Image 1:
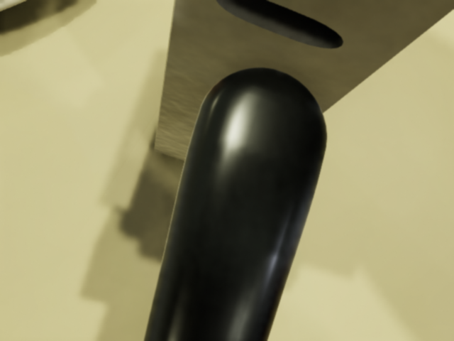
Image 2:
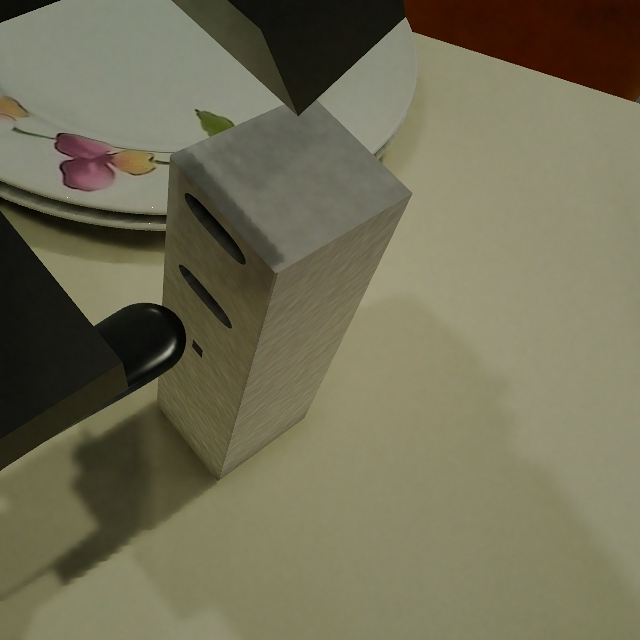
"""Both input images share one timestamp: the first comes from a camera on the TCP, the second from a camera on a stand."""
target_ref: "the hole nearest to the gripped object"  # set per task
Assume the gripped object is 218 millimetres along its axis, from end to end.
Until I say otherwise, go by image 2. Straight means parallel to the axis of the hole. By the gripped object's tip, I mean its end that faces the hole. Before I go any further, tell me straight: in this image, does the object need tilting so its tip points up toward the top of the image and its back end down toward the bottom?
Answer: No
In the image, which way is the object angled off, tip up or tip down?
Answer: Tip up
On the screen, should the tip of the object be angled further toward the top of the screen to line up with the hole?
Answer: No
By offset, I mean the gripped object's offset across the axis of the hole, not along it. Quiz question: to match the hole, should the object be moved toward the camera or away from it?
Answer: Away from it
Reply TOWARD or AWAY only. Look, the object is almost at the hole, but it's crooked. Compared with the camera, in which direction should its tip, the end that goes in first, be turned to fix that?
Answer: AWAY
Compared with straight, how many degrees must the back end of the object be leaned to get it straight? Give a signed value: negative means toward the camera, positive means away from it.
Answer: -4.0°
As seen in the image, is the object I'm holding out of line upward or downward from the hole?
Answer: downward
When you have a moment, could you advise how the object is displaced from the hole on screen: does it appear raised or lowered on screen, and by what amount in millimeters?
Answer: Lowered, 1.2 mm
